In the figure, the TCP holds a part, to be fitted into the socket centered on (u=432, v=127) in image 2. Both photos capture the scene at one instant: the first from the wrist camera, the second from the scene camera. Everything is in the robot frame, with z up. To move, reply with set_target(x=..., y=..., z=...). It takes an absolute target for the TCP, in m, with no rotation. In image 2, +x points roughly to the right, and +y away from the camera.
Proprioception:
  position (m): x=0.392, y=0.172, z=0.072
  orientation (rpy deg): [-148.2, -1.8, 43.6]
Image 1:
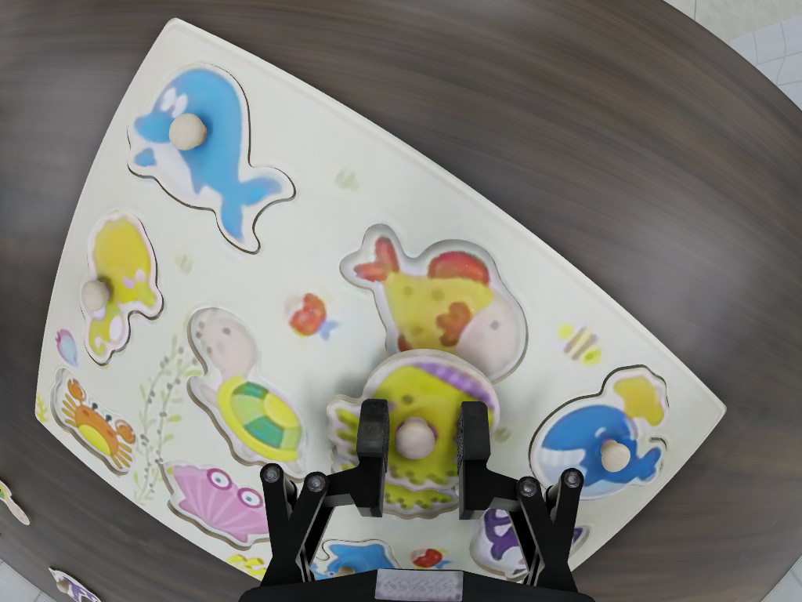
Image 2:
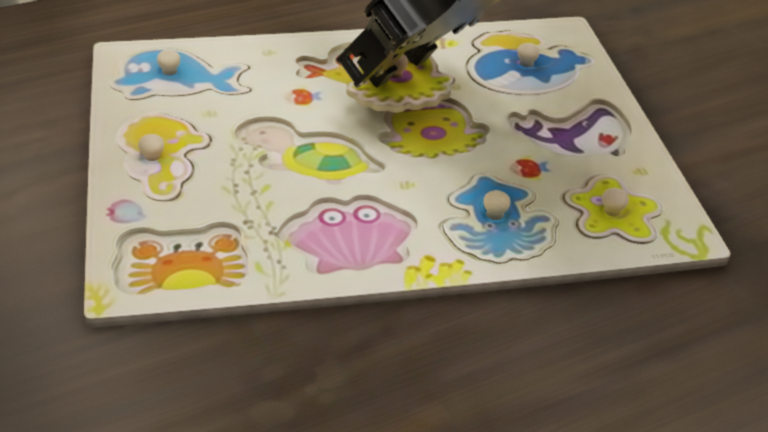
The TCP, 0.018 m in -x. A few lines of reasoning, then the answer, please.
Now at x=0.392, y=0.172, z=0.072
Move by x=-0.018, y=0.000, z=0.000
x: 0.392 - 0.018 = 0.374
y: 0.172 + 0.000 = 0.172
z: 0.072 + 0.000 = 0.072
Final answer: set_target(x=0.374, y=0.172, z=0.072)
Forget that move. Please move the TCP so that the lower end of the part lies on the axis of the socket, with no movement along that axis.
set_target(x=0.410, y=0.148, z=0.072)
